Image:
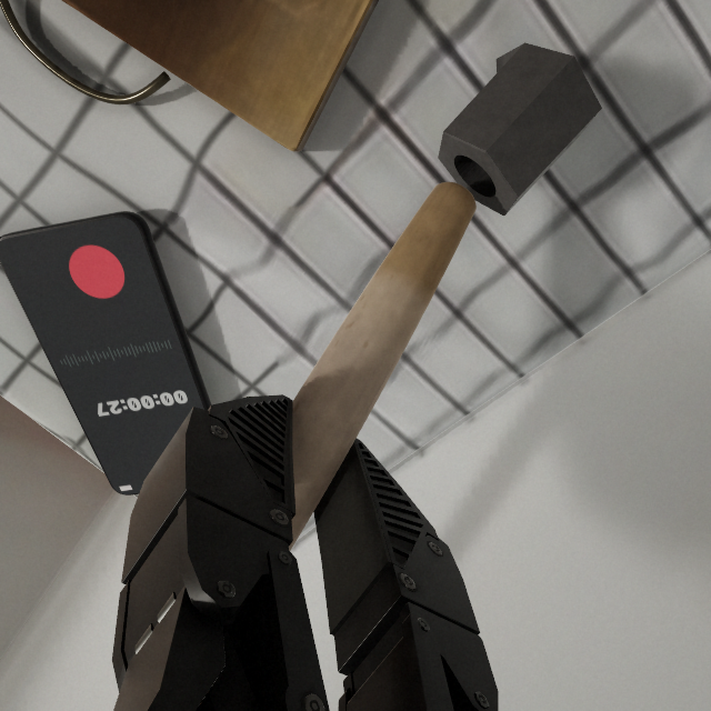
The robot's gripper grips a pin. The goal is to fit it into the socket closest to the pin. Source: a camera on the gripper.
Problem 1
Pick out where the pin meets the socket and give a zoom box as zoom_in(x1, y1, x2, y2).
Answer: zoom_in(300, 90, 570, 360)
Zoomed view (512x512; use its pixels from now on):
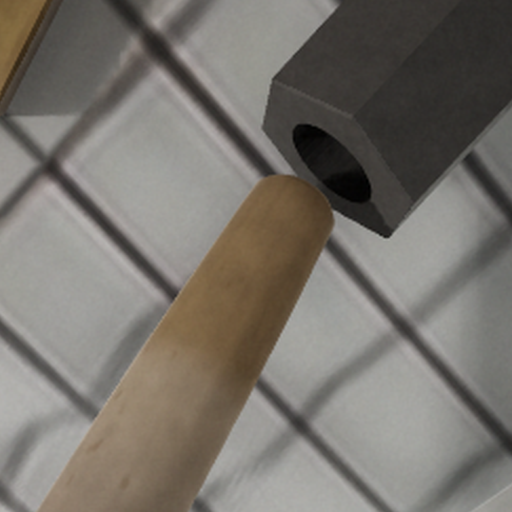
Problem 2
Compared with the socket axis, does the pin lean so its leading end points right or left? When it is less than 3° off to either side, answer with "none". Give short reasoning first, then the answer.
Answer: Leading end at (300, 196)
50 mm back along its center line: (178, 401)
If it were straight, that would be at (131, 377)
The difference has a component of 49.2 px right
At about 5.01 px/mm, that's 49.2 / 5.01 = 9.8 mm
Its tail end leans asin(9.8 / 50) = 11° that way, so its leading end points left
Answer: left
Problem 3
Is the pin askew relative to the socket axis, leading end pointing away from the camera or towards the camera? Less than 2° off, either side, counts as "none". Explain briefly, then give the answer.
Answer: If it were straight, the pin would be seen about 71° from end-on
It's seen about 60° from end-on
Its tail end leans 71 - 60 = 11° towards the camera, so its leading end points away from the camera
Answer: away
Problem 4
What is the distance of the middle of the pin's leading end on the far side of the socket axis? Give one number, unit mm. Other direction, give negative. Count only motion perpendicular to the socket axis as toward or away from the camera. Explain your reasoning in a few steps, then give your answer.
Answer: Leading end at (300, 196), socket at (331, 164)
Gap along the axis ≈ 8.8 mm
Pushed straight in, it lands at (330, 163)
Its miss has a component of 0.0 px away from the camera
Scale that way ≈ 1.98 px/mm
Offset = 0.0 / 1.98 = 0.0 mm
Answer: 0.0
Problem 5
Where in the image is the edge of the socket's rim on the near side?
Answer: (346, 148)
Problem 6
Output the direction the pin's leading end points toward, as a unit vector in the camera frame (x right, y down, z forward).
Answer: [0.51, -0.85, 0.15]
